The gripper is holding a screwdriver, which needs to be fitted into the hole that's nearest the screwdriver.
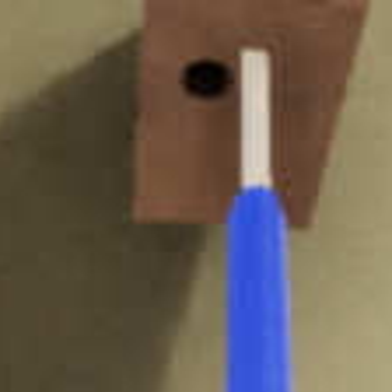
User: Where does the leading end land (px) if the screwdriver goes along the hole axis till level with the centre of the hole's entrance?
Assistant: (254, 49)
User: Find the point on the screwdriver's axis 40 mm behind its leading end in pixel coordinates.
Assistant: (258, 288)
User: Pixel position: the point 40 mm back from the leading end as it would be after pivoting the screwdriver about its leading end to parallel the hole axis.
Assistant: (261, 262)
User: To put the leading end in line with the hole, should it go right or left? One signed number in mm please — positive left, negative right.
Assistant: 6.0
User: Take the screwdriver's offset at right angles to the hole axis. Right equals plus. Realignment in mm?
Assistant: -6.0 mm
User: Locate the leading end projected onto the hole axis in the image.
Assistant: (206, 81)
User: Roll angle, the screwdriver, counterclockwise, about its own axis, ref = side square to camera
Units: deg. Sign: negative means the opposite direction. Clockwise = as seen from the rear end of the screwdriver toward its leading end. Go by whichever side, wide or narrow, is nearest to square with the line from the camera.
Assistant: -8
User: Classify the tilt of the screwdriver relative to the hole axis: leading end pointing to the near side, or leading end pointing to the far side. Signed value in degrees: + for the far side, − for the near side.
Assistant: -6
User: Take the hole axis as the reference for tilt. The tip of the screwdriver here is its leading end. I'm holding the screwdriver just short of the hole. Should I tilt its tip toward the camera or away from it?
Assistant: Away from the camera.
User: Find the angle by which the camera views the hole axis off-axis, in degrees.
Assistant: 35°
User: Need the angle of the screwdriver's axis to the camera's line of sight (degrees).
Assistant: 39°
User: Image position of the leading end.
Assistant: (254, 50)
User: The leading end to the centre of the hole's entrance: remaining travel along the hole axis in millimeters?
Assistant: 0.4 mm
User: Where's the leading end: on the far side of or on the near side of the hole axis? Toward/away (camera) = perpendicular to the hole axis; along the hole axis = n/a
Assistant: Near side
